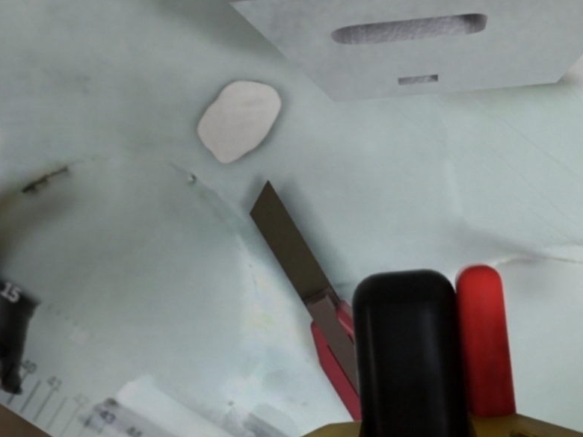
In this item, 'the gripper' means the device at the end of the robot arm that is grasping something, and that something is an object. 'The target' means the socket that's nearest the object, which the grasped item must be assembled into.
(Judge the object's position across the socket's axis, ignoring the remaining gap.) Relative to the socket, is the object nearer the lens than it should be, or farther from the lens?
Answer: Farther
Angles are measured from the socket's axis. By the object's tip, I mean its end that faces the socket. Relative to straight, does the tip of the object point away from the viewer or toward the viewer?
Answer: away
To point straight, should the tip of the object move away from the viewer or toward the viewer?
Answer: toward
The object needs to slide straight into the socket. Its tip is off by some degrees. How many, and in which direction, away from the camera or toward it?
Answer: 2.3 degrees, away from the camera.
